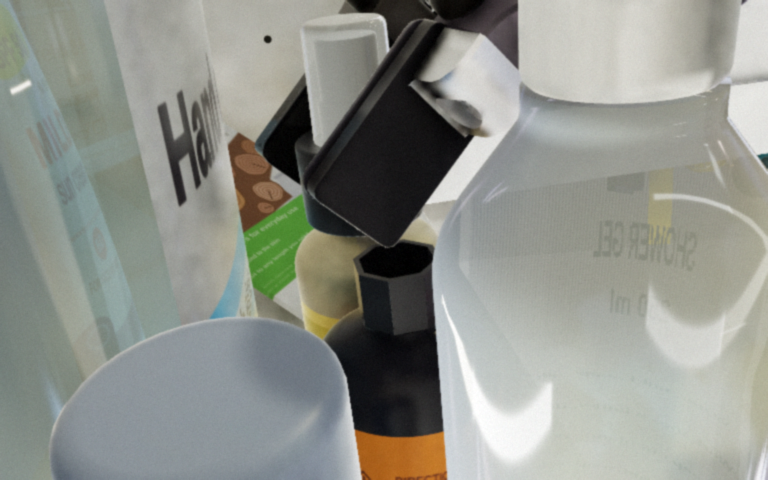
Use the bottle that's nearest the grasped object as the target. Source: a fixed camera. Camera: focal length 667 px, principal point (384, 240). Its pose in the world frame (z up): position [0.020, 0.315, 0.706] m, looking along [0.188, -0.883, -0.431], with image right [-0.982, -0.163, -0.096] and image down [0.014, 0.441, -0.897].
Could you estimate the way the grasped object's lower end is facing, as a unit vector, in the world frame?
[0.00, -0.01, -1.00]
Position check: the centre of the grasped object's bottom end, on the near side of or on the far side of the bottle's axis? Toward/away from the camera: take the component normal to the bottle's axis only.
Near side
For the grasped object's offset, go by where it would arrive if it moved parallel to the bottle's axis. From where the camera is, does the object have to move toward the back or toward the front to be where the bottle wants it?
back
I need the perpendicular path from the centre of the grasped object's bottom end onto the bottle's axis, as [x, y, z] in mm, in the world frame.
[-4.8, -4.7, 0.0]
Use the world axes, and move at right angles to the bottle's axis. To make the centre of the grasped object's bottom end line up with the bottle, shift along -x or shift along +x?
-x
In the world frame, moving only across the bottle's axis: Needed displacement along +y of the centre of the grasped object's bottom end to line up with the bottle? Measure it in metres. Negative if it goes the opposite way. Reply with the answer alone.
-0.0047
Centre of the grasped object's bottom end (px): (365, 211)
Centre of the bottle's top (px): (396, 259)
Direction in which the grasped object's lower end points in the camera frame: [0.10, 0.89, 0.44]
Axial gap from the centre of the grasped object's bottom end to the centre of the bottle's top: 0.0142 m
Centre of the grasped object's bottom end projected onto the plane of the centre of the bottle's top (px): (372, 269)
